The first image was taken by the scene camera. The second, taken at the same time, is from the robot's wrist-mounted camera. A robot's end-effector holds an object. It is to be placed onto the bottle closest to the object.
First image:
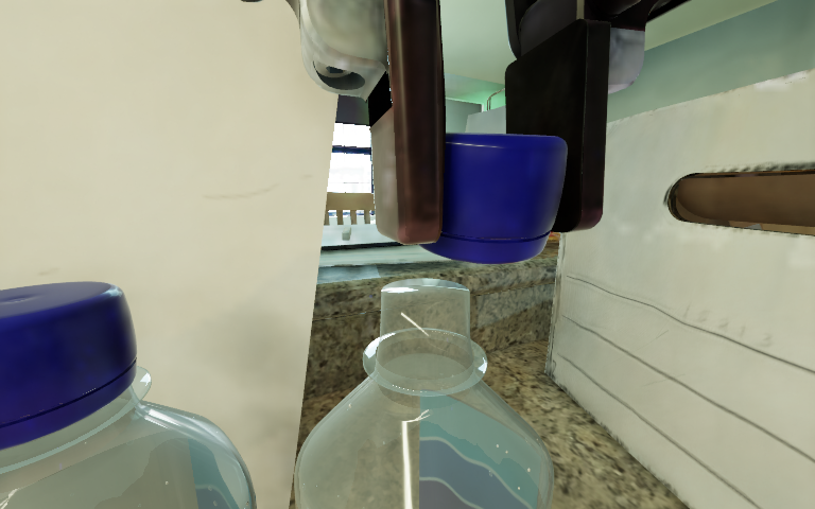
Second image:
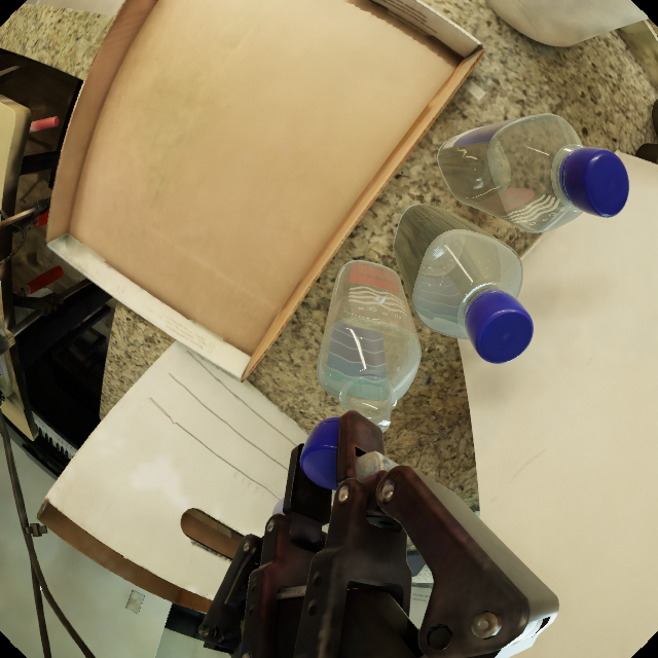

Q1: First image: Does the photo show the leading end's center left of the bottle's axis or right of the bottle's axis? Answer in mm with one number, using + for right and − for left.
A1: 11
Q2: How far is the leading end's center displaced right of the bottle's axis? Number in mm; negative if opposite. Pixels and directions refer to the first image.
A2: 11
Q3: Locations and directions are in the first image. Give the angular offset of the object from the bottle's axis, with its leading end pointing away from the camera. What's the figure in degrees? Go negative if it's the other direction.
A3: 11
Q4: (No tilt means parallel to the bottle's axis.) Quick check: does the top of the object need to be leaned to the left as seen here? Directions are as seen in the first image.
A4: Yes.
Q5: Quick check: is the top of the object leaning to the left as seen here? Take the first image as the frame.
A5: No.
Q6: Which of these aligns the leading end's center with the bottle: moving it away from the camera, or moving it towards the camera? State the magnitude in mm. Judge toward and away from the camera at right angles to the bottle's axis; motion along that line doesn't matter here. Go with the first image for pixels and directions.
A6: away, 8 mm
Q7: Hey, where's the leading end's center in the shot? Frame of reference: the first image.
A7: (474, 239)
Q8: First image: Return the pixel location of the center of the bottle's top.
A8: (425, 289)
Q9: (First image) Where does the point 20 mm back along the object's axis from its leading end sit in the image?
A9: (486, 143)
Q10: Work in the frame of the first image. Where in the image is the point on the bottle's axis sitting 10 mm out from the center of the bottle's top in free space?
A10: (425, 251)
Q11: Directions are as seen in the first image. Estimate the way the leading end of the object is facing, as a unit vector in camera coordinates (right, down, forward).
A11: [-0.03, 0.92, 0.38]
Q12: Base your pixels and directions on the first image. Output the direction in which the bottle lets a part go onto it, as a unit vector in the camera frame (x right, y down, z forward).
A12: [0.00, 0.98, 0.19]
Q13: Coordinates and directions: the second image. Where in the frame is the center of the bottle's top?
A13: (368, 423)
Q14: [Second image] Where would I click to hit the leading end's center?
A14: (340, 439)
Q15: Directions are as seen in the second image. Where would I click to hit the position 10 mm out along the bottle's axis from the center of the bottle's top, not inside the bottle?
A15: (368, 437)
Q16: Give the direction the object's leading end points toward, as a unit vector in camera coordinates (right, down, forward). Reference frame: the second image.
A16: [0.22, -0.34, 0.91]
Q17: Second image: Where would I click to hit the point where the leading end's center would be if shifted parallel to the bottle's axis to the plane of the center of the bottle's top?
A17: (342, 418)
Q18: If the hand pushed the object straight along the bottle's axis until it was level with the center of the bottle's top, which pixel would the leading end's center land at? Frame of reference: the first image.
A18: (472, 301)
